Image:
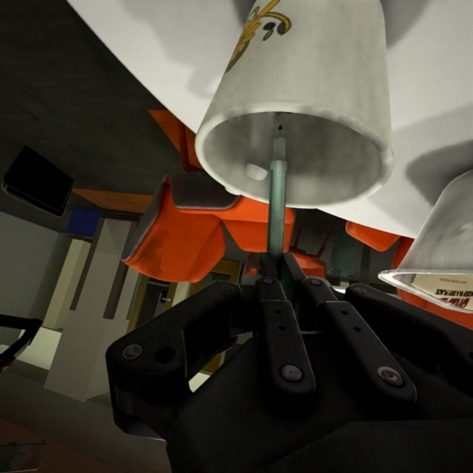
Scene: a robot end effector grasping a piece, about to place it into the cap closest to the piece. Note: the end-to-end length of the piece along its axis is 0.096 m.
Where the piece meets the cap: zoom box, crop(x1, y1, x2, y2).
crop(220, 100, 320, 200)
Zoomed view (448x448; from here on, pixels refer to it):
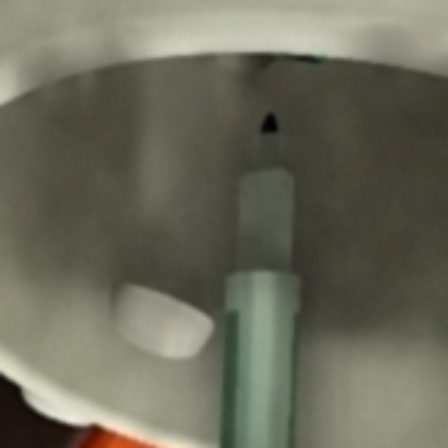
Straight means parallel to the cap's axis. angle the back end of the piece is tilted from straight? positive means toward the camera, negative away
+14°
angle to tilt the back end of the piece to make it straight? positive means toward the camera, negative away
-14°
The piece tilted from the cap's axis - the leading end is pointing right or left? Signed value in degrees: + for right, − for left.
-13
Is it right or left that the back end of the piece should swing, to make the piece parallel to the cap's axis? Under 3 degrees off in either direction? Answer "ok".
Left
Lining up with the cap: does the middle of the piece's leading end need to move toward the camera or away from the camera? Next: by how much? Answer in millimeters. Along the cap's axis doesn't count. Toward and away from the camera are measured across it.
Hard to tell from this view: probably between 10.0 mm toward and 2.0 mm away. A closer look or another angle would help.
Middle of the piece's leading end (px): [270, 113]
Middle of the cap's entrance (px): [287, 53]
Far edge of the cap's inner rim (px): [286, 56]
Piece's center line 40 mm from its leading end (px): [257, 418]
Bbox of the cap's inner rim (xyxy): [260, 45, 315, 60]
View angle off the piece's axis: 72 degrees
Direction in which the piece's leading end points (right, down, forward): [0.03, -1.00, -0.07]
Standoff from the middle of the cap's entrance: 7.1 mm
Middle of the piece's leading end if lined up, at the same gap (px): [271, 111]
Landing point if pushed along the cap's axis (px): [285, 55]
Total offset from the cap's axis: 3.0 mm
